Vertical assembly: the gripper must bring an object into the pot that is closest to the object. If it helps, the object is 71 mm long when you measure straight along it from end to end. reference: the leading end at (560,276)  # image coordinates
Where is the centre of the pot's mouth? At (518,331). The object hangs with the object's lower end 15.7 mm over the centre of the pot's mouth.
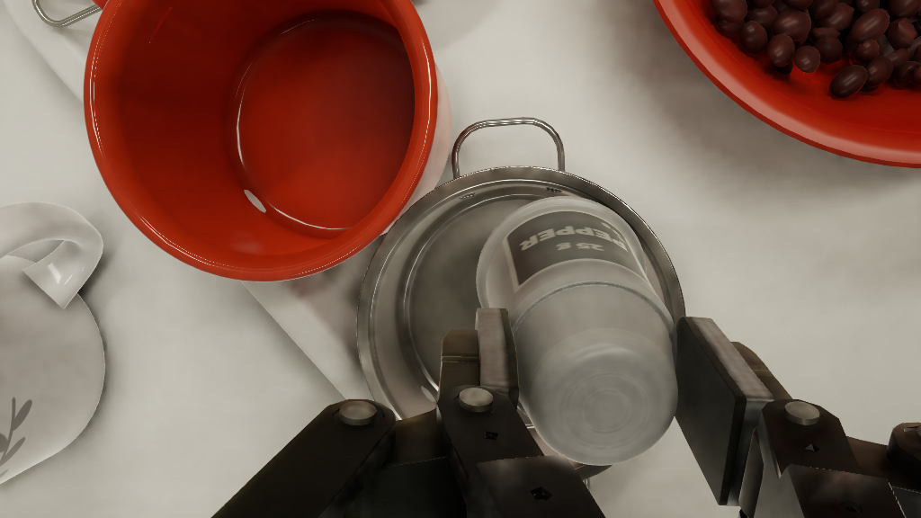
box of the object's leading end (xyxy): [476, 194, 644, 351]
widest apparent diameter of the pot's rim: 304 px
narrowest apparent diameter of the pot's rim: 297 px
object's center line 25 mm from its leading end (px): (572,312)
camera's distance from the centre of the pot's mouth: 23.7 cm
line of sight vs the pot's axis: 10.2 deg
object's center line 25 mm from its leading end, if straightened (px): (562,287)
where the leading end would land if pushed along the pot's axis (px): (558,270)
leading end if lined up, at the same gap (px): (516,341)
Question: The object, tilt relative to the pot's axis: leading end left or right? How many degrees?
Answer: 5.9 deg left
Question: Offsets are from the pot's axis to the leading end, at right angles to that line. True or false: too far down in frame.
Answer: False
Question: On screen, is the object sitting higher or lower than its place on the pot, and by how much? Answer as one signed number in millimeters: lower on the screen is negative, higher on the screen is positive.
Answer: +18.4 mm
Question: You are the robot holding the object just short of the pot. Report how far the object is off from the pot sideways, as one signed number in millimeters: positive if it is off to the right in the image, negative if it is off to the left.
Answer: +11.9 mm
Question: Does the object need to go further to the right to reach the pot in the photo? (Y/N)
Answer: N
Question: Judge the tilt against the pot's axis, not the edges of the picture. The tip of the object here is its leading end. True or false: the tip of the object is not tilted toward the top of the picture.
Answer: False
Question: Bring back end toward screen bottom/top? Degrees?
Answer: Toward screen top, 14.9°
